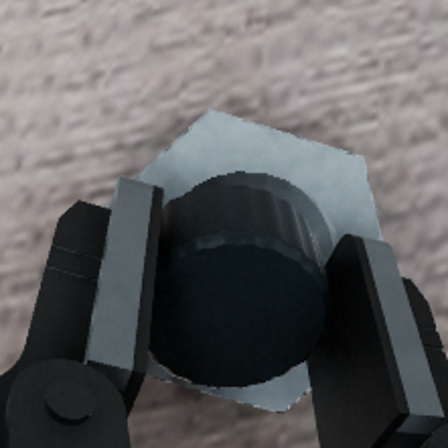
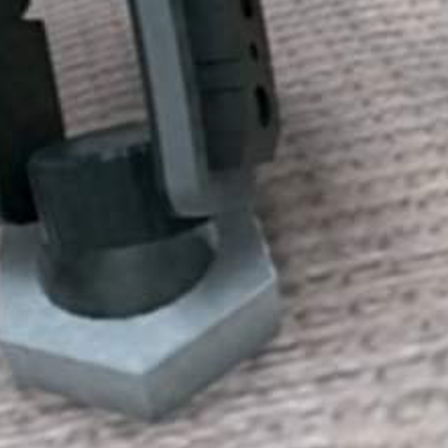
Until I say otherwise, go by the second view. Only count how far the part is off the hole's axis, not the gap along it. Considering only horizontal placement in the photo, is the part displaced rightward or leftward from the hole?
It's displaced rightward.

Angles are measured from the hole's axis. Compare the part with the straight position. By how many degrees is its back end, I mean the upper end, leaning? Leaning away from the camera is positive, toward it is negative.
+25°

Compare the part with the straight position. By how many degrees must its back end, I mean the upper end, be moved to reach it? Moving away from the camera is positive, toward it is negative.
-25°

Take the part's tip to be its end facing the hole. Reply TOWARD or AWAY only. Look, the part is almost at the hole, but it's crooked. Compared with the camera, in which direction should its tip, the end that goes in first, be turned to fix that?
AWAY

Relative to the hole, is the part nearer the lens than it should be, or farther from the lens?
Nearer

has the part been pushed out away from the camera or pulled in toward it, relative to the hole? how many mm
pulled in toward the camera, 3 mm
